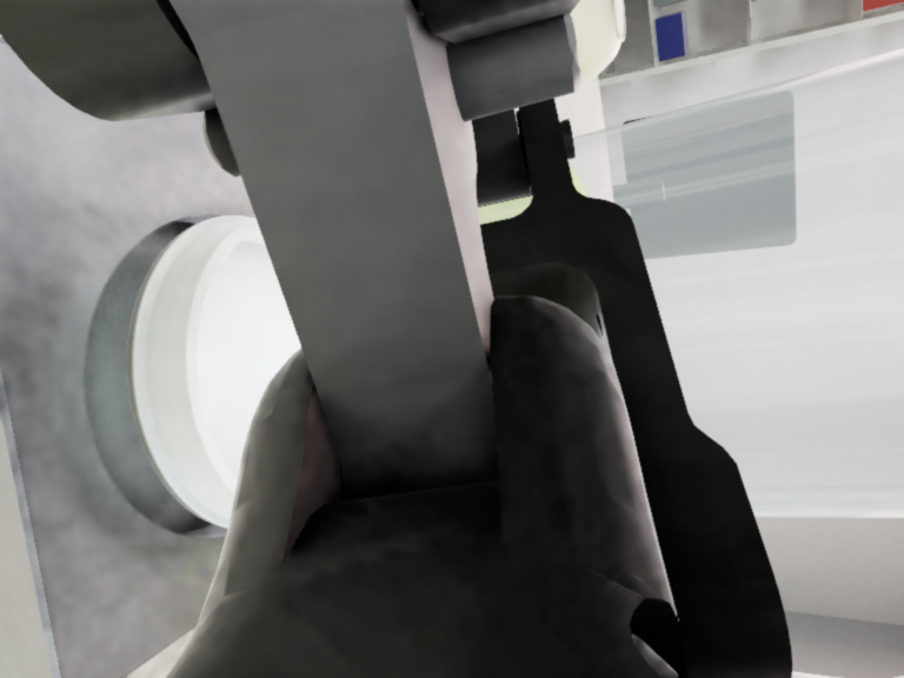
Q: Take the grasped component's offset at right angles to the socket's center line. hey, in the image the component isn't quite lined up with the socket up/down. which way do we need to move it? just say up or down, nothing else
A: down
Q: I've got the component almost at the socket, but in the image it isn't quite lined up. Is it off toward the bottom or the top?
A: top
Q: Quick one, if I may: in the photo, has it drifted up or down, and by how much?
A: Up, 0.6 mm
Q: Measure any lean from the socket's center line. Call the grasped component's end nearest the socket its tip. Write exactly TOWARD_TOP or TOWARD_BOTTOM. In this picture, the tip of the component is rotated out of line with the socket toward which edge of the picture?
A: TOWARD_BOTTOM
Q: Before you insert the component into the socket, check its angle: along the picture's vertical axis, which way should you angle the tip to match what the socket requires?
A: Up
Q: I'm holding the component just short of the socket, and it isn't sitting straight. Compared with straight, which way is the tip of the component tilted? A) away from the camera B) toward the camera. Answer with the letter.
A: B
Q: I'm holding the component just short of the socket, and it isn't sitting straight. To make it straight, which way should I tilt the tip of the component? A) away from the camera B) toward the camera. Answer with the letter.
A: A
